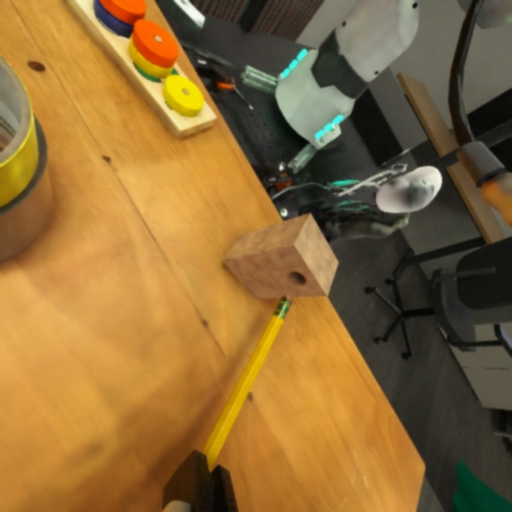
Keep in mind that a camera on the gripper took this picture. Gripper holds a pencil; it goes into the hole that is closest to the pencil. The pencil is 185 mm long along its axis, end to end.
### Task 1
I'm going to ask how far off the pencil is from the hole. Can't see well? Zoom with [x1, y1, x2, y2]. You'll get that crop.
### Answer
[250, 240, 350, 340]
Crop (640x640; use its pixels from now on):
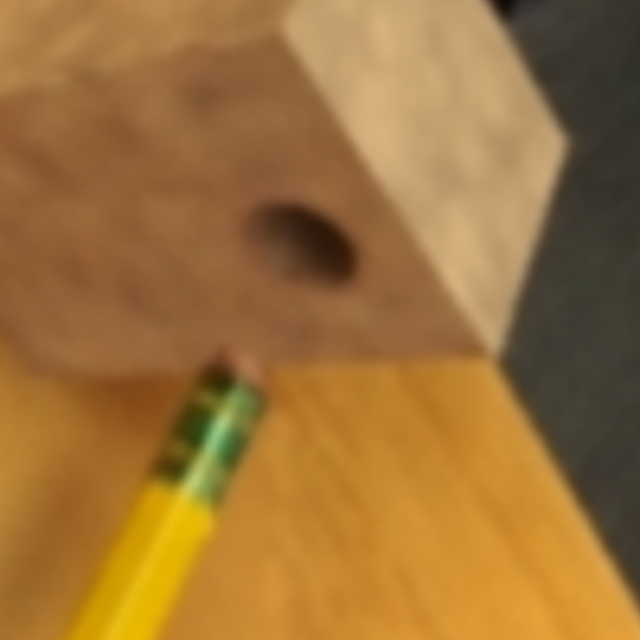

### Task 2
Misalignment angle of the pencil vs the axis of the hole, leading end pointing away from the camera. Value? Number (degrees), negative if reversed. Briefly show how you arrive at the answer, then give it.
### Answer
Leading end at (246, 361)
30 mm back along its center line: (128, 594)
If it were straight, that would be at (142, 591)
The difference has a component of 9.0 px away from the camera
At about 4.14 px/mm, that's 9.0 / 4.14 = 2.2 mm
Its back end leans asin(2.2 / 30) = 4° that way, so its leading end points toward the camera
=> -4

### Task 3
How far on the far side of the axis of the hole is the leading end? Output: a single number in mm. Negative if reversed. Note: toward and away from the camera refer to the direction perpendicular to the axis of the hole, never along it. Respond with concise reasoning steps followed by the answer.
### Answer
Leading end at (246, 361), hole at (300, 246)
Gap along the axis ≈ 10.9 mm
Pushed straight in, it lands at (279, 289)
Its miss has a component of 47.8 px away from the camera
Scale that way ≈ 5.22 px/mm
Offset = 47.8 / 5.22 = 9.2 mm
=> 9.2
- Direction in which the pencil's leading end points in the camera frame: [0.47, -0.70, 0.54]
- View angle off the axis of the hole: 53°
